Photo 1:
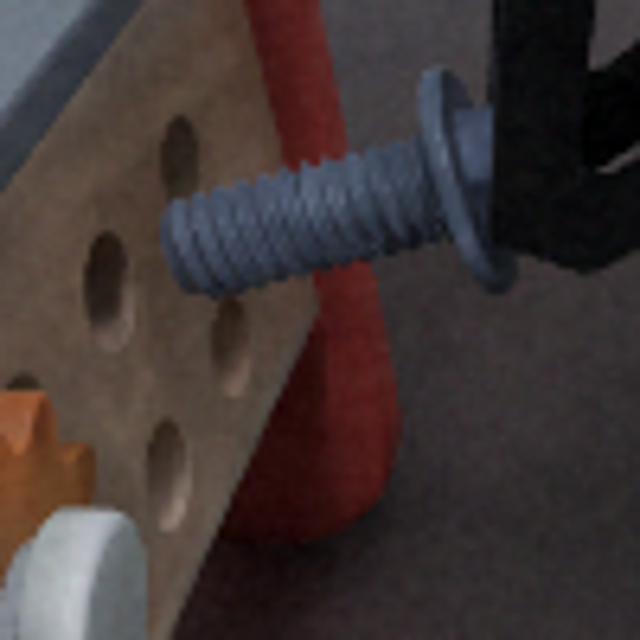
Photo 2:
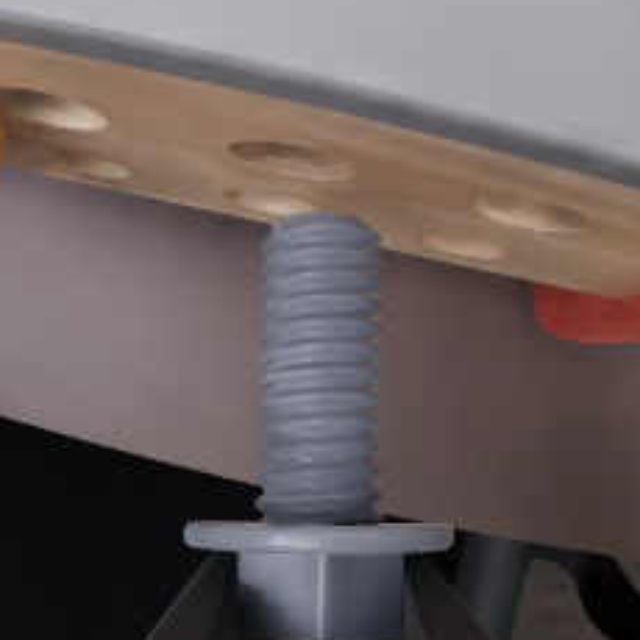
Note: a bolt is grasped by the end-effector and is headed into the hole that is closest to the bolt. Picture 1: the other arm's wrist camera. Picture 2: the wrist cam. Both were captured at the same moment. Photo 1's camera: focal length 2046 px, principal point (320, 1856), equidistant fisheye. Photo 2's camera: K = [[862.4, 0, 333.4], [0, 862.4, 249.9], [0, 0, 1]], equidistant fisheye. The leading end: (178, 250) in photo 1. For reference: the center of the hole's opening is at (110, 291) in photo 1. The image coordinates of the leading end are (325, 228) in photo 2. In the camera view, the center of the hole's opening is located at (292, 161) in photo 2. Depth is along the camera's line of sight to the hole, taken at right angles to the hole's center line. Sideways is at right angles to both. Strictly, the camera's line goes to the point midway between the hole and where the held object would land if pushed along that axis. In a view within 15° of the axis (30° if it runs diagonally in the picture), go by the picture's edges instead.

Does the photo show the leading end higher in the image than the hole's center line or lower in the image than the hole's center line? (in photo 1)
higher
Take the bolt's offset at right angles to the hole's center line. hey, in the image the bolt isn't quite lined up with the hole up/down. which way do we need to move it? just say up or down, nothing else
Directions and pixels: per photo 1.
down
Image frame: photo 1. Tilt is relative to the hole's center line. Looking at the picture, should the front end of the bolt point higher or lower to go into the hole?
higher
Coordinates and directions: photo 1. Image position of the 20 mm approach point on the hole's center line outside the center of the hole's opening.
(252, 284)
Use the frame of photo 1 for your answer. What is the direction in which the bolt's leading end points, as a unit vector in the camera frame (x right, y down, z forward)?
[-0.93, 0.01, 0.36]
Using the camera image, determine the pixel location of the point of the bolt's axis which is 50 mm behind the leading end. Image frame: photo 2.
(322, 616)
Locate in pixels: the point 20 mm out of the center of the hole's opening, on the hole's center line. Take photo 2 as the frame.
(262, 304)
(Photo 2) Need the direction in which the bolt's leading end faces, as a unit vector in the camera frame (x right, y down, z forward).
[0.01, -0.95, 0.30]
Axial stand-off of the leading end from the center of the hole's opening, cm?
0.9 cm
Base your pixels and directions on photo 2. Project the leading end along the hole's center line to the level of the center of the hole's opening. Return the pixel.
(337, 166)
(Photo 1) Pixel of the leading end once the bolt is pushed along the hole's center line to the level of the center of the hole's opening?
(118, 254)
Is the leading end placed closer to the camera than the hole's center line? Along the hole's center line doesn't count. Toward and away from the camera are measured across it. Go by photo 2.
yes
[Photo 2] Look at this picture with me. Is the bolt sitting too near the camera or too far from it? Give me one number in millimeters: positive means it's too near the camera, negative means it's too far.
+2 mm
